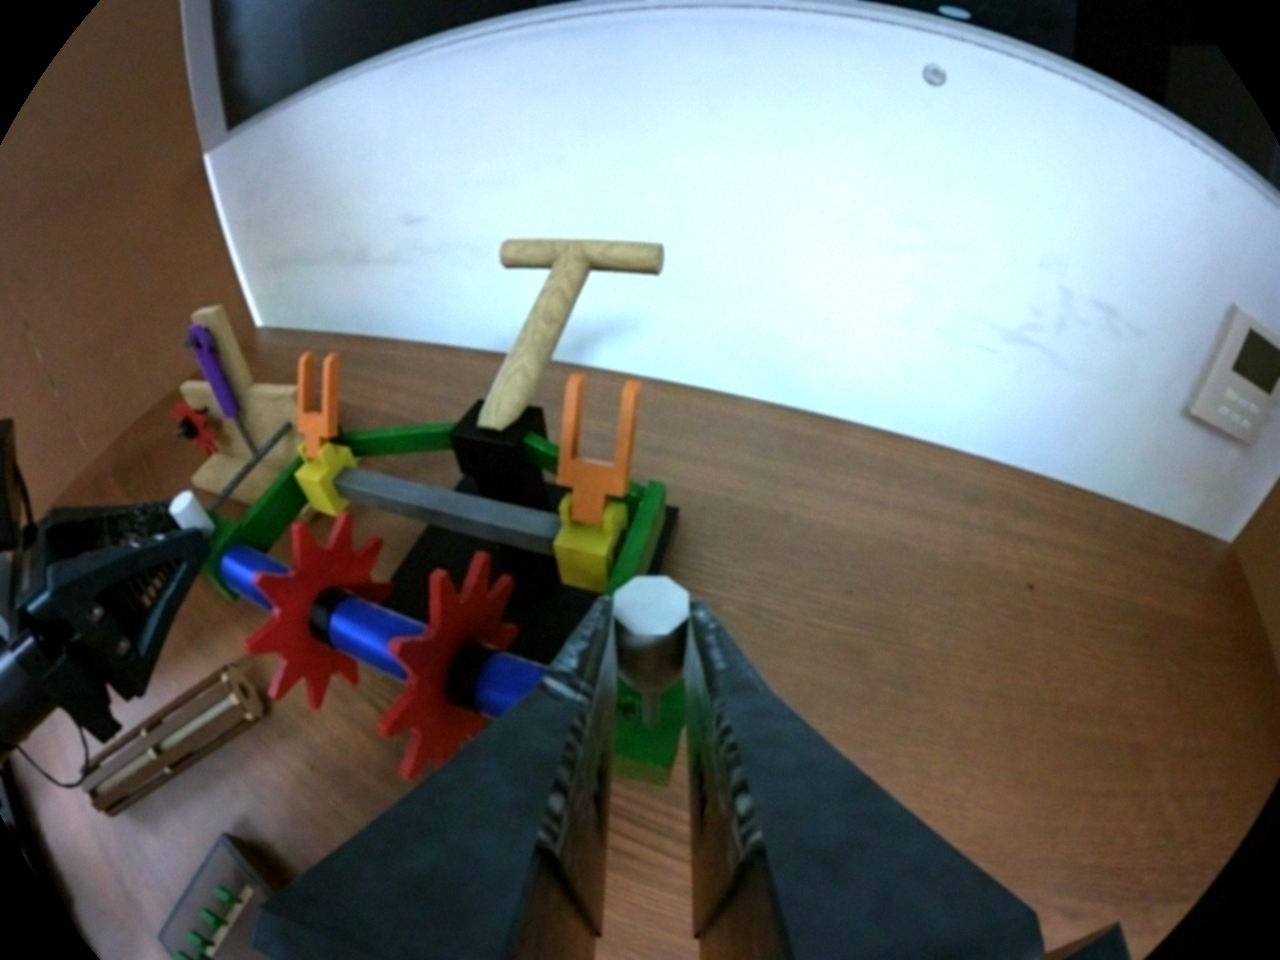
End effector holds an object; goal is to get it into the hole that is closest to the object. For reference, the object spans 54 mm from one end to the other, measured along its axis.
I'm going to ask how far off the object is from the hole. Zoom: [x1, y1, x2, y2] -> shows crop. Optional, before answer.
[610, 670, 720, 780]
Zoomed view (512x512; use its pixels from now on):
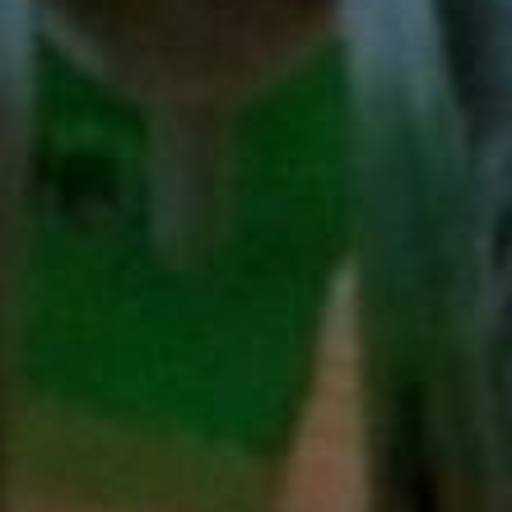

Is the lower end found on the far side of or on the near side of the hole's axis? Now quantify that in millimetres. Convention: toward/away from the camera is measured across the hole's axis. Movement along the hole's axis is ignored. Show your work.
Lower end at (188, 259), hole at (86, 184)
Gap along the axis ≈ 3.5 mm
Pushed straight in, it lands at (188, 276)
Its miss has a component of 97.8 px to the near side
Scale that way ≈ 15.21 px/mm
Offset = 97.8 / 15.21 = 6.4 mm
=> Near side, 6.4 mm

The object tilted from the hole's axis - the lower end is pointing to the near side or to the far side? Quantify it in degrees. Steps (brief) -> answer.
If it were straight, the object would be seen about 19° from end-on
It's seen about 25° from end-on
Its top leans 25 - 19 = 6° to the far side, so its lower end points to the near side
=> Near side, 6°

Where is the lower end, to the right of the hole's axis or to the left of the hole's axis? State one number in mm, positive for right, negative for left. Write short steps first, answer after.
Lower end at (188, 259), hole at (86, 184)
Gap along the axis ≈ 3.5 mm
Pushed straight in, it lands at (188, 276)
Its miss has a component of 96.8 px right
Scale that way ≈ 16.76 px/mm
Offset = 96.8 / 16.76 = 5.8 mm
=> 5.8

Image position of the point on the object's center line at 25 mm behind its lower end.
(190, 51)

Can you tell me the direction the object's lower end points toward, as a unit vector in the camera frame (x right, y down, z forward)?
[0.01, 0.80, 0.60]

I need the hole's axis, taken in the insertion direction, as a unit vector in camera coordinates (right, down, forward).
[0.02, 0.73, 0.68]

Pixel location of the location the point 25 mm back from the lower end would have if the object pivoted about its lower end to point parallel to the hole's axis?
(189, 99)
